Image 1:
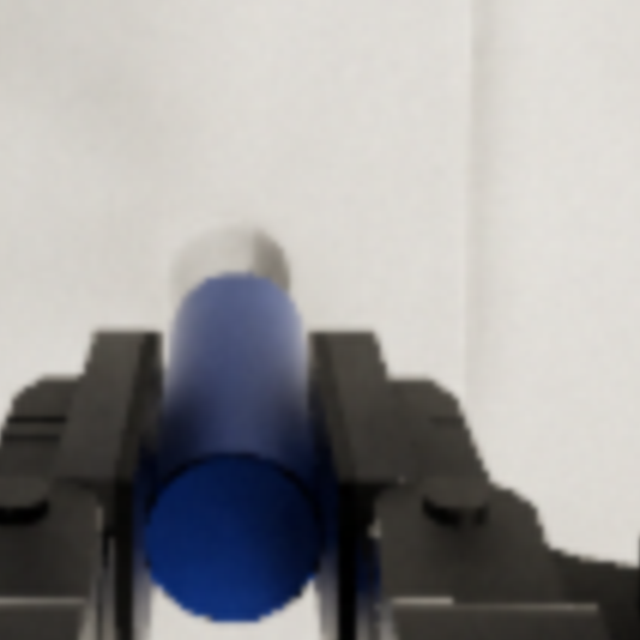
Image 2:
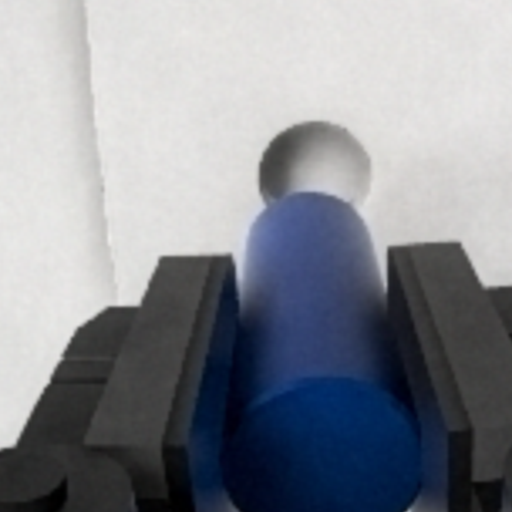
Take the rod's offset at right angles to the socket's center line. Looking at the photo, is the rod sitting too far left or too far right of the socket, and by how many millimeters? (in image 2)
Too far left, 2.4 mm

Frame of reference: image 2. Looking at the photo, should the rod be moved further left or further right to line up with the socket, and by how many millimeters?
Further right, 2.4 mm

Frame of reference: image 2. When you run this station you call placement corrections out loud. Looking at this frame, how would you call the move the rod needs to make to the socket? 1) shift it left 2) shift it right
2

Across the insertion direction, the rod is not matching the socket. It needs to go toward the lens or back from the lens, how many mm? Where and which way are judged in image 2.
Toward the lens, 1.5 mm.
